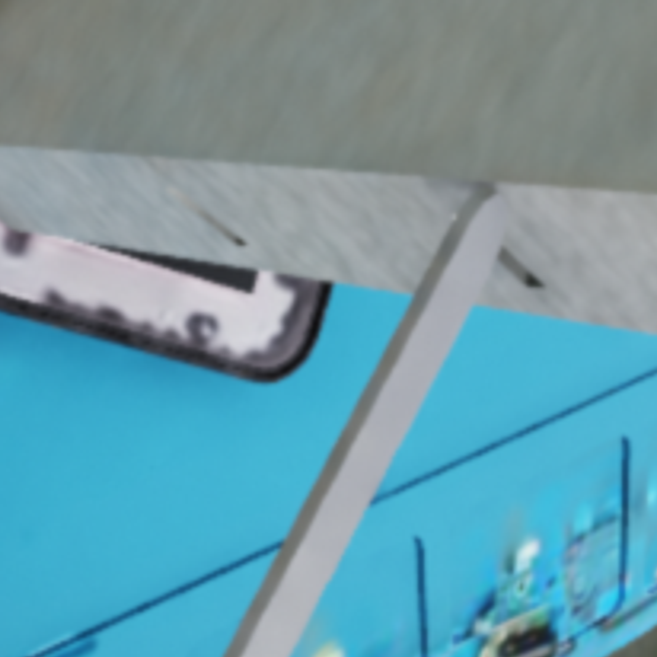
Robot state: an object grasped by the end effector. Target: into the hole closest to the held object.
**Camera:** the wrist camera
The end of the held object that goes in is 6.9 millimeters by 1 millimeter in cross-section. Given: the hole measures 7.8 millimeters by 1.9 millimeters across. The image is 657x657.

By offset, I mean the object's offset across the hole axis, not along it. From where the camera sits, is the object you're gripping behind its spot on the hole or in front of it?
In front

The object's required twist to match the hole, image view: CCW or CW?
CCW

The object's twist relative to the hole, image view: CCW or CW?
CW
